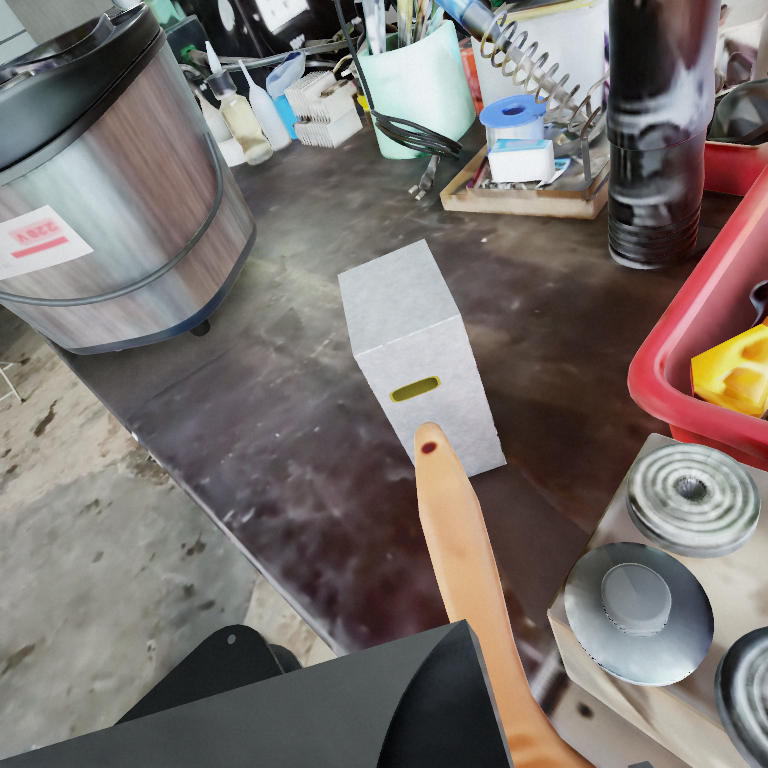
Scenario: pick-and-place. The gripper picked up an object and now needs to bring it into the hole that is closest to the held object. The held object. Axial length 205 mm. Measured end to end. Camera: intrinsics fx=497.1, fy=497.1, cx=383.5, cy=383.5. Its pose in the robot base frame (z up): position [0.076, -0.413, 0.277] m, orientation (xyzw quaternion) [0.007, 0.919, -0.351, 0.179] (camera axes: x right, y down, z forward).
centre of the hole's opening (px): (415, 389)
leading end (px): (426, 425)
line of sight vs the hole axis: 46°
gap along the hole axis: 18.9 mm
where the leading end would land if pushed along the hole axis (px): (416, 393)
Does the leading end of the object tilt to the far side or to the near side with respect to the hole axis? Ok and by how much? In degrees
far side, 8°
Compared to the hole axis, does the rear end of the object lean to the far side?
no
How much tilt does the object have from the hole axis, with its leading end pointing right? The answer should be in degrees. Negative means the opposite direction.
1
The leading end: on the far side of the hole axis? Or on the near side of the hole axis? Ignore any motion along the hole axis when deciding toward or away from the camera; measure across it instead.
far side
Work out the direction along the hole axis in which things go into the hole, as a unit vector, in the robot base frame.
[0.30, -0.96, 0.00]
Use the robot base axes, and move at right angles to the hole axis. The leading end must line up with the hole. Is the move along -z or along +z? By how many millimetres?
+z, 2.9 mm
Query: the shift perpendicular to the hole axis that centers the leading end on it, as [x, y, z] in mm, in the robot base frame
[-0.3, -0.1, 2.9]
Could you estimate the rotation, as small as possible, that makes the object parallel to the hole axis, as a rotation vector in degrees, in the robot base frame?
[-8, -2, 1]
